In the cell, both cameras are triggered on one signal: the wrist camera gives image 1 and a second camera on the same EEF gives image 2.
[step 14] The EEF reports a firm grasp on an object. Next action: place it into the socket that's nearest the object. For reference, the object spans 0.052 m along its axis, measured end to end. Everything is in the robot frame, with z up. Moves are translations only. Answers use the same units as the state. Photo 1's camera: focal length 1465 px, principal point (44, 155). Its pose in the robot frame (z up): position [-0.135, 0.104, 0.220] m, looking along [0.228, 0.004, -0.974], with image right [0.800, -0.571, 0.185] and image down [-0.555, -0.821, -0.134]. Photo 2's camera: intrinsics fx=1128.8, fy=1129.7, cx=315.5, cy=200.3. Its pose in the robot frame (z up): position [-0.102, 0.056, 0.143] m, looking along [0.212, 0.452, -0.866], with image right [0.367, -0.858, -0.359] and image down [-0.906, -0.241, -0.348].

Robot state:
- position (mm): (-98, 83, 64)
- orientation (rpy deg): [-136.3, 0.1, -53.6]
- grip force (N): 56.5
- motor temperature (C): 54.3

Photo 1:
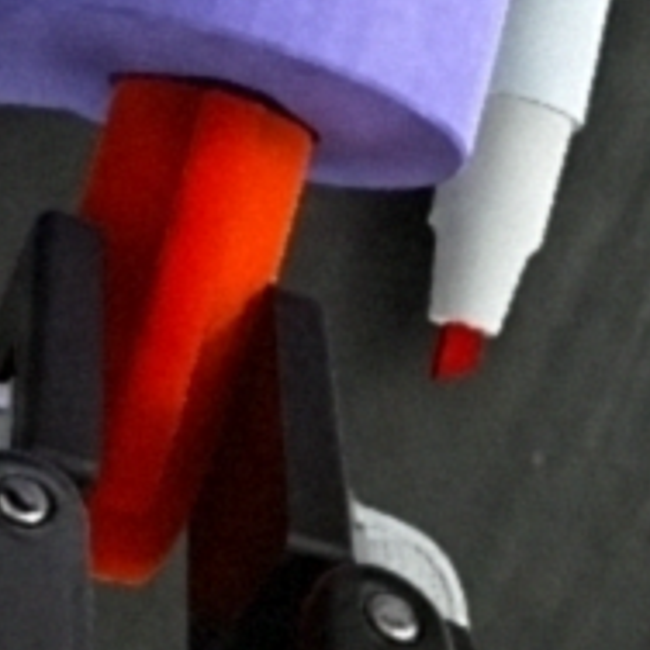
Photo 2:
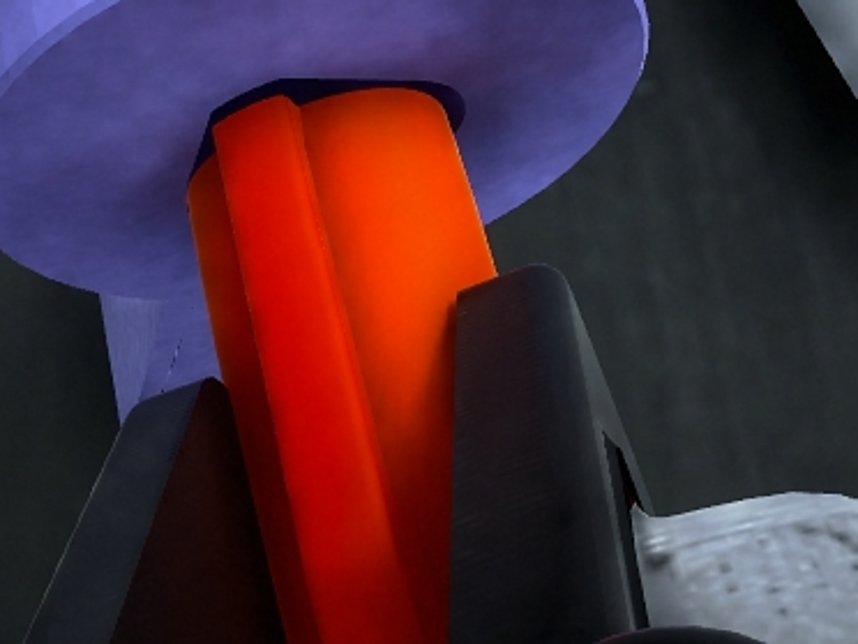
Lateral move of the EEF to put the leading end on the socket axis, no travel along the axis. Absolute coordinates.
(-98, 83, 62)
